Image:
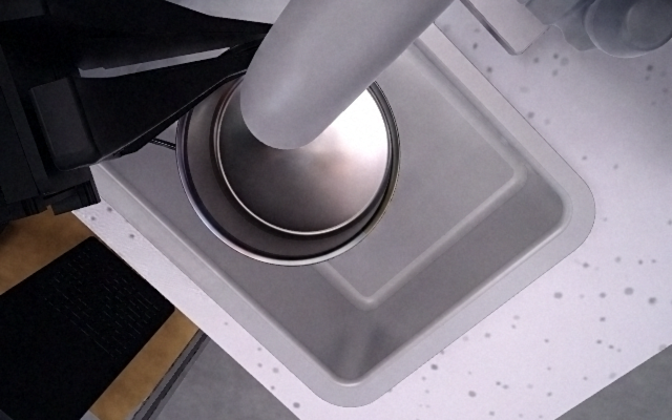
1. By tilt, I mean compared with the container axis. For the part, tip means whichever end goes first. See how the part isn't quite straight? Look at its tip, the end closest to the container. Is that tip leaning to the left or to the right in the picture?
Right
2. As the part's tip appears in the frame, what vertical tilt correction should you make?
Tip tilted up
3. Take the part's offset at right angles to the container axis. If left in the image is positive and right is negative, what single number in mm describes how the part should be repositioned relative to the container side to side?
+9 mm
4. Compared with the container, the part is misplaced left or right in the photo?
Right
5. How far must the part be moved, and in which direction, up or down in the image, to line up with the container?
6 mm down
